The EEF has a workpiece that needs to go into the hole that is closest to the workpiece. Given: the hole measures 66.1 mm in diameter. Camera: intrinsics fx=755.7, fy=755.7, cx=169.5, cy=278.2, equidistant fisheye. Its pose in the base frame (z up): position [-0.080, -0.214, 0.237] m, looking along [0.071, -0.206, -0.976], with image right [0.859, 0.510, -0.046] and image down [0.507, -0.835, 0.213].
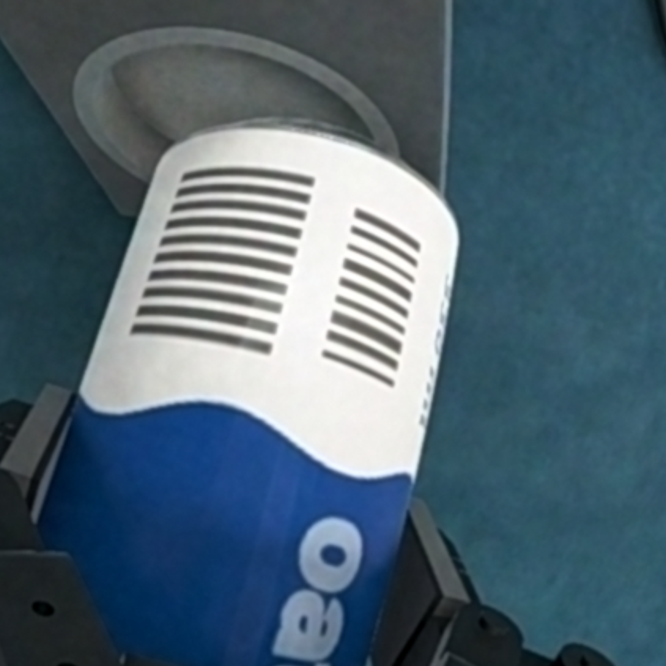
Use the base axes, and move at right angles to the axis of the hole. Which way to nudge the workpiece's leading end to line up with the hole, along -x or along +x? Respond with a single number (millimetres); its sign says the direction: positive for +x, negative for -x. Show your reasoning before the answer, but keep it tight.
Move right ≈ -19.5 mm, along [0.95, 0.29, 0.10]
Move farther from the camera ≈ 4.1 mm, along [0.24, -0.49, -0.84]
x: -19.5 × 0.95 + 4.1 × 0.24 = -17.5 mm
Final answer: -17.5
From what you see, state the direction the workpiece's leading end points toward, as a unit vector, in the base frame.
[-0.18, 0.82, -0.54]
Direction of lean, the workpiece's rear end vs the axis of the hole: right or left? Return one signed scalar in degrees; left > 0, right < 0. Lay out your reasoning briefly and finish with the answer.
Leading end at (312, 186)
50 mm back along its center line: (253, 409)
If it were straight, that would be at (256, 410)
The difference has a component of 3.2 px left
At about 5.21 px/mm, that's 3.2 / 5.21 = 0.6 mm
Its rear end leans asin(0.6 / 50) = 1° that way, so its leading end points right
Final answer: 1
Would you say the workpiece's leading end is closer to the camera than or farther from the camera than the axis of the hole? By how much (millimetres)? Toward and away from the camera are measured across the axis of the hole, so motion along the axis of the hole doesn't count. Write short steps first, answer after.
Leading end at (312, 186), hole at (232, 140)
Gap along the axis ≈ 8.5 mm
Pushed straight in, it lands at (319, 154)
Its miss has a component of 9.5 px closer to the camera
Scale that way ≈ 2.35 px/mm
Offset = 9.5 / 2.35 = 4.0 mm
Final answer: closer, 4.0 mm
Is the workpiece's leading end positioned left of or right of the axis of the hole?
right
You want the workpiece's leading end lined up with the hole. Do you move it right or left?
left
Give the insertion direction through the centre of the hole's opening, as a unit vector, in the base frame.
[-0.19, 0.82, -0.54]
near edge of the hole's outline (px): (246, 50)
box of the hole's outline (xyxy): [93, 43, 378, 214]
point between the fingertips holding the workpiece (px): (223, 488)
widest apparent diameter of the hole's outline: 294 px
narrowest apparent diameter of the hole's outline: 154 px
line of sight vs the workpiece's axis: 60°
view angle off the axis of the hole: 59°
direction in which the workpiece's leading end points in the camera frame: [0.29, -0.89, 0.34]
